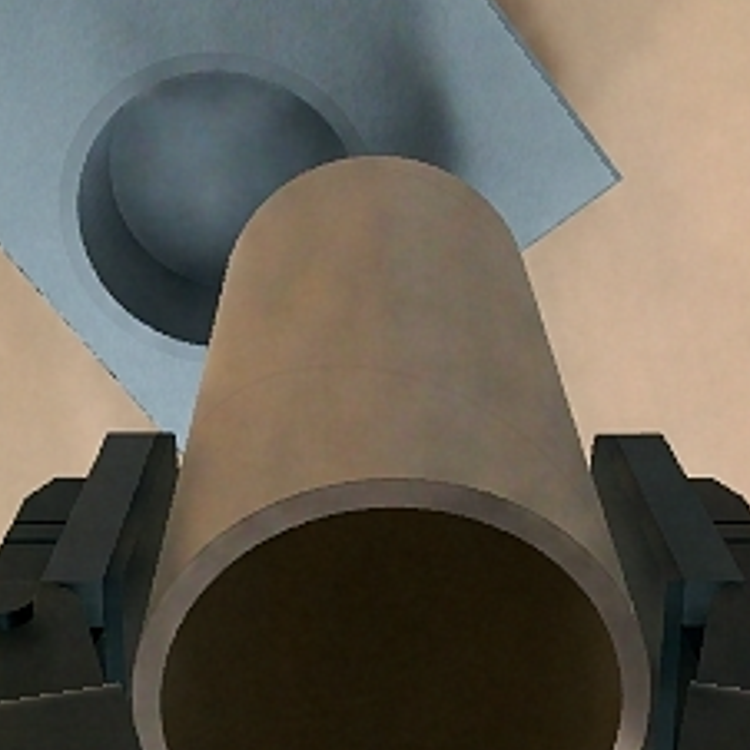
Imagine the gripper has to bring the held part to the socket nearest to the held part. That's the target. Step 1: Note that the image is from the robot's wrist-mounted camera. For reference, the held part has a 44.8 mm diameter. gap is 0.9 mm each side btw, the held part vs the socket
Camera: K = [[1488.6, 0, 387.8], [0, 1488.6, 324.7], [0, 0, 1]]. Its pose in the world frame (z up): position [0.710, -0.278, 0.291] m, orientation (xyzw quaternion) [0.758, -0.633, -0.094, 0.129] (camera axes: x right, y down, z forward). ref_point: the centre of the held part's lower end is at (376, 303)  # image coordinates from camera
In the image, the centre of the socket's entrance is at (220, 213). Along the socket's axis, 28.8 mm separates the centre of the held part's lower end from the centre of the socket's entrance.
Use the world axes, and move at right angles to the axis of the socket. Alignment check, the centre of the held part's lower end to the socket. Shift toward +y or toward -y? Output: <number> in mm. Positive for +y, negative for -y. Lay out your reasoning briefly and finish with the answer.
Move to the right ≈ -25.2 mm, along [0.18, -0.98, 0.00]
Move toward the bottom of the picture ≈ -6.5 mm, along [-0.98, -0.18, 0.00]
y: -25.2 × -0.98 + -6.5 × -0.18 = 25.9 mm
Answer: 25.9

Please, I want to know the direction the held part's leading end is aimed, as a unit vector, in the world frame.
[0.06, 0.01, -1.00]

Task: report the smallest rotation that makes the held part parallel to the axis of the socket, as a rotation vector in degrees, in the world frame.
[-1, 4, 0]

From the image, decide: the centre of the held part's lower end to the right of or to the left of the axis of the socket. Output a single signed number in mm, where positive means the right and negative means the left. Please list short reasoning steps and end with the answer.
Leading end at (376, 303), socket at (220, 213)
Gap along the axis ≈ 28.8 mm
Pushed straight in, it lands at (374, 250)
Its miss has a component of 153.1 px to the right
Scale that way ≈ 6.08 px/mm
Offset = 153.1 / 6.08 = 25.2 mm
Answer: 25.2

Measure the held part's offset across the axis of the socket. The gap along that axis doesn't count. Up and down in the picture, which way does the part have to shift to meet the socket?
Up

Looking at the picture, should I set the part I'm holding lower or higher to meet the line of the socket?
higher

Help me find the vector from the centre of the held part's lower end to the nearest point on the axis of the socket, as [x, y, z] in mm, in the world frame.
[1.8, 26.0, 0.0]

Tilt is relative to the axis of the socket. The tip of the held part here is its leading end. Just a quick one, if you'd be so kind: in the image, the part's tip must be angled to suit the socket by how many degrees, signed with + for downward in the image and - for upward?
+4°

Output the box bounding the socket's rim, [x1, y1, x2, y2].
[78, 71, 361, 347]

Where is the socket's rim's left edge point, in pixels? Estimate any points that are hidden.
(77, 214)

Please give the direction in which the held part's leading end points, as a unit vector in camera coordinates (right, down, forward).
[-0.02, -0.37, 0.93]

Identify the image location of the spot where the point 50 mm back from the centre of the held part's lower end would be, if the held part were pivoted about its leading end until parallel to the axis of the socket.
(382, 432)
